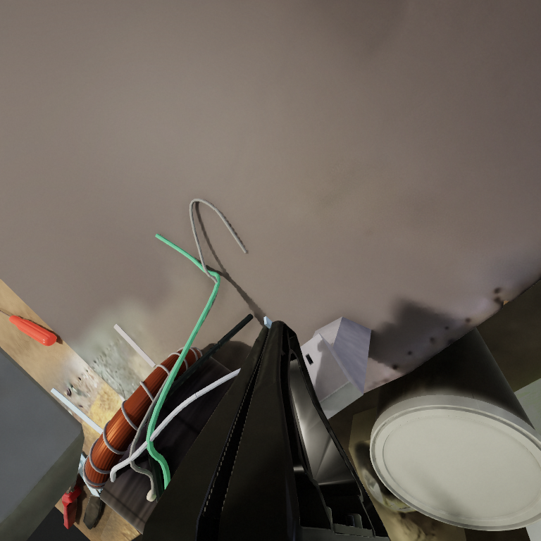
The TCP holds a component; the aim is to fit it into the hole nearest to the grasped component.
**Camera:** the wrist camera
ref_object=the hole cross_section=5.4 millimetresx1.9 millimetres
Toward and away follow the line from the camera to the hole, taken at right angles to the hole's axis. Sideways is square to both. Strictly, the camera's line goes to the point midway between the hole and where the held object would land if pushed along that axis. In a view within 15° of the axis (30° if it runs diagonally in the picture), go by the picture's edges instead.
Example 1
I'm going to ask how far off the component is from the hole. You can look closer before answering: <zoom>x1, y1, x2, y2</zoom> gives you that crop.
<zoom>260, 310, 360, 410</zoom>
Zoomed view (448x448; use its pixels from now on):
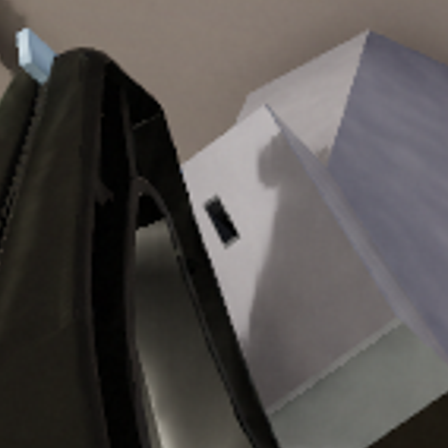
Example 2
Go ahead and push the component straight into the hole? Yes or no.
No. Roll the component 12° counterclockwise, as seen from its back end. Then push it straight in.
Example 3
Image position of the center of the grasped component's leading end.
(182, 190)
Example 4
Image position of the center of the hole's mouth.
(221, 220)
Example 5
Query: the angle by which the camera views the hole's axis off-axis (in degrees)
37°
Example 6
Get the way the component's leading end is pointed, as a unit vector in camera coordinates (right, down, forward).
[0.54, 0.60, 0.59]
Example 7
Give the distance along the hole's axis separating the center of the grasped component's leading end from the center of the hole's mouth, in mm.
9.0 mm
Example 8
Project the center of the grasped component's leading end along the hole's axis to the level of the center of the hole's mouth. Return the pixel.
(220, 224)
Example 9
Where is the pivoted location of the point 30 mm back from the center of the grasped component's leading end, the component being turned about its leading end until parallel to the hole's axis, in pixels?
(30, 52)
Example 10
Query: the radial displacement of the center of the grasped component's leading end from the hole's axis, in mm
0.5 mm
